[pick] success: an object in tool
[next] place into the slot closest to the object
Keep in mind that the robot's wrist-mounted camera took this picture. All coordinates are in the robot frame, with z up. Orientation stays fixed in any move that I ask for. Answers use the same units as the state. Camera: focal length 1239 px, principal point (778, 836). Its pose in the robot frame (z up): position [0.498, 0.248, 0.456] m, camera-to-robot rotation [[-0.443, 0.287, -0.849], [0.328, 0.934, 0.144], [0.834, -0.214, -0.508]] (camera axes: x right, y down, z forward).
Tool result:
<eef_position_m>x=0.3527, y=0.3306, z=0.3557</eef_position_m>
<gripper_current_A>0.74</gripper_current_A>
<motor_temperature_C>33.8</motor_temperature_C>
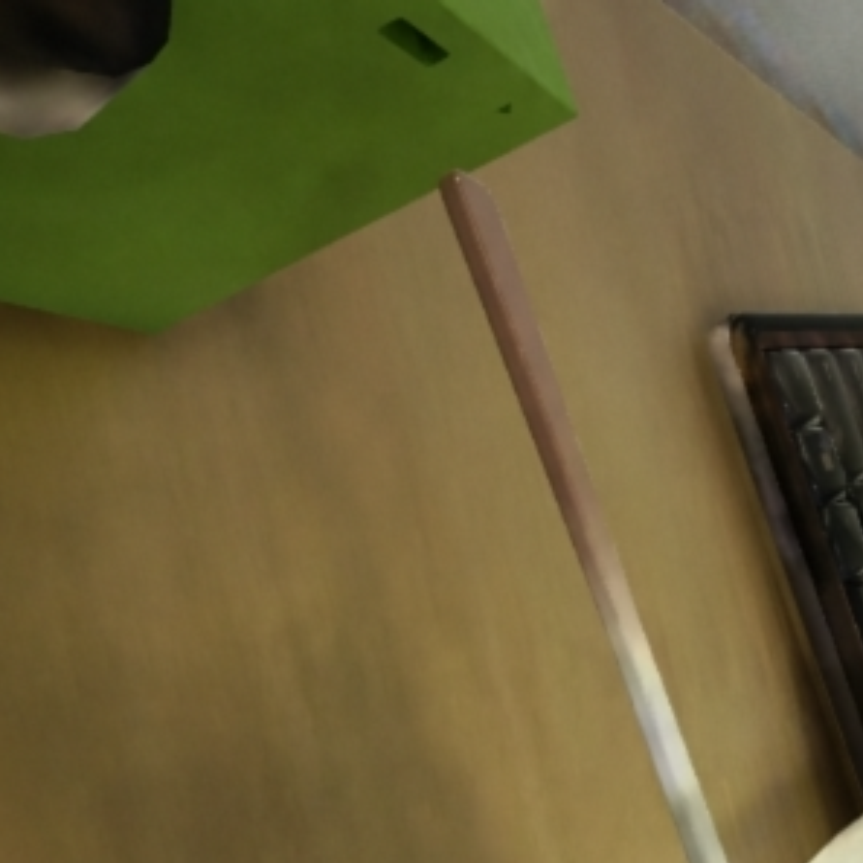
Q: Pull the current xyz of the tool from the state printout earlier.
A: x=0.3527, y=0.3306, z=0.3557
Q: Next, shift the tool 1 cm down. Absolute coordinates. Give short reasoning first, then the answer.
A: Now at x=0.3527, y=0.3306, z=0.3557
Move by x=0.0000, y=0.0000, z=-0.0100
x: 0.3527 + 0.0000 = 0.3527
y: 0.3306 + 0.0000 = 0.3306
z: 0.3557 - 0.0100 = 0.3457
So: x=0.3527, y=0.3306, z=0.3457
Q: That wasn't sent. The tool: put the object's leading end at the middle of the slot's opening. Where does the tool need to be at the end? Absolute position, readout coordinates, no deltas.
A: x=0.3553, y=0.3157, z=0.3577
